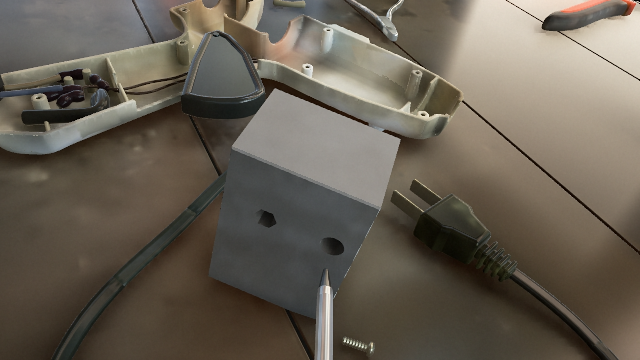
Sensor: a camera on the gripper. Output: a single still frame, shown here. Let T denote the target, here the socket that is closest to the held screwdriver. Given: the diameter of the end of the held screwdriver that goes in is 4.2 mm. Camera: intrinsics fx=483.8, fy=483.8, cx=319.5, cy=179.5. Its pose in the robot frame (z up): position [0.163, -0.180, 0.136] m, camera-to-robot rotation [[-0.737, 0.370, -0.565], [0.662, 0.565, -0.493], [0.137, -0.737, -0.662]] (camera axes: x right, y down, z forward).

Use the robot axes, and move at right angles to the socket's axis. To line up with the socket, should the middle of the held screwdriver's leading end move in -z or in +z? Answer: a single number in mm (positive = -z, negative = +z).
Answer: -5.0
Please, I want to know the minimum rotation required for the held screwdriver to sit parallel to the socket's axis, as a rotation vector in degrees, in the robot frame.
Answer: [-1, 2, -15]
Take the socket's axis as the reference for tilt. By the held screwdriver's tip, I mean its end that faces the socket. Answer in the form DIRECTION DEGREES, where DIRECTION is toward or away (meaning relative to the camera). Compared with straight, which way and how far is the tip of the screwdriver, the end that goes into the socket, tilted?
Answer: away 4
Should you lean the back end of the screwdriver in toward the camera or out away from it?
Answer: away
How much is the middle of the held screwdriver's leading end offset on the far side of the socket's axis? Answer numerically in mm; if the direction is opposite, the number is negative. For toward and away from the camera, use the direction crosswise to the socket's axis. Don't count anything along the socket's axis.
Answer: 5.0
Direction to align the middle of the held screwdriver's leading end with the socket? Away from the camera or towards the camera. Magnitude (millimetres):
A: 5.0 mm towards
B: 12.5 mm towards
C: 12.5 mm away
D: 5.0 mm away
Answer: A
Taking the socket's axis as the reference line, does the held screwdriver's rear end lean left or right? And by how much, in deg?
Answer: right, 15°
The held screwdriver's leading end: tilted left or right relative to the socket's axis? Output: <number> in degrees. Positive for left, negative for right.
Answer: 15
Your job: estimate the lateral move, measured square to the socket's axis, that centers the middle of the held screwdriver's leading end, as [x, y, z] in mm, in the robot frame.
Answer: [0.1, -0.1, 5.0]
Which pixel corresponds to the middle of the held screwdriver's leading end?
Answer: [325, 269]
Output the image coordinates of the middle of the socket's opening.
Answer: [331, 246]
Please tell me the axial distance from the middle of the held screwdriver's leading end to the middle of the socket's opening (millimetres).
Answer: 4.2 mm
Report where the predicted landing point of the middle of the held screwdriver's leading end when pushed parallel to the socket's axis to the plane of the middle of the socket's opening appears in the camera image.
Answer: [329, 258]
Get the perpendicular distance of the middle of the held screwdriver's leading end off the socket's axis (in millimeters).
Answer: 5.0 mm
